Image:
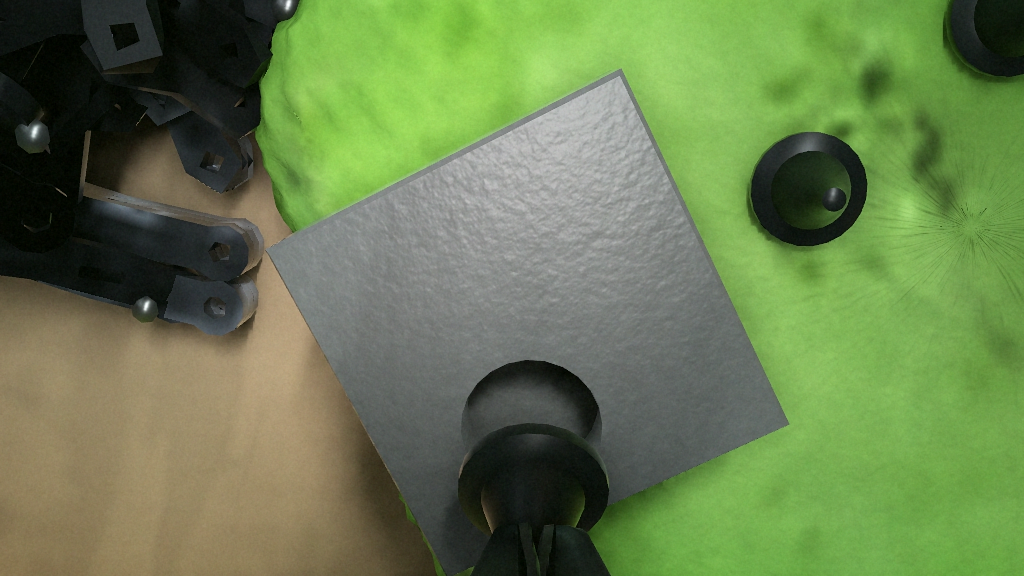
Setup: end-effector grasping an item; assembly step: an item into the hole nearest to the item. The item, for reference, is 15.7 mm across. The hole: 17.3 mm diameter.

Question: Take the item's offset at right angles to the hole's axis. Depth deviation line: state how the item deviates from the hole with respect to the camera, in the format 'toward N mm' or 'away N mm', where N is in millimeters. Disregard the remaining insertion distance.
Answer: toward 0.7 mm

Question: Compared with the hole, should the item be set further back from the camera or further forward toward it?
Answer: Further back

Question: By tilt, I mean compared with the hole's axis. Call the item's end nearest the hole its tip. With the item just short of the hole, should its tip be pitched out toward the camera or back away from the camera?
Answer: Back away from the camera

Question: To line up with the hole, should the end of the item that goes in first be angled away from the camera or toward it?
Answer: away
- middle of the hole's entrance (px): [531, 428]
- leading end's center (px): [533, 475]
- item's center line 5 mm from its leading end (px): [532, 508]
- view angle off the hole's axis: 20°
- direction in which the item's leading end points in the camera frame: [0.04, -0.51, 0.86]

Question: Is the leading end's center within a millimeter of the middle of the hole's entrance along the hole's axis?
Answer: no
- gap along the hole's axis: 16.9 mm
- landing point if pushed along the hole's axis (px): [536, 422]
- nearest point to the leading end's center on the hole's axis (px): [528, 481]
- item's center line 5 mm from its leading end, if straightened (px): [532, 494]
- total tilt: 19°
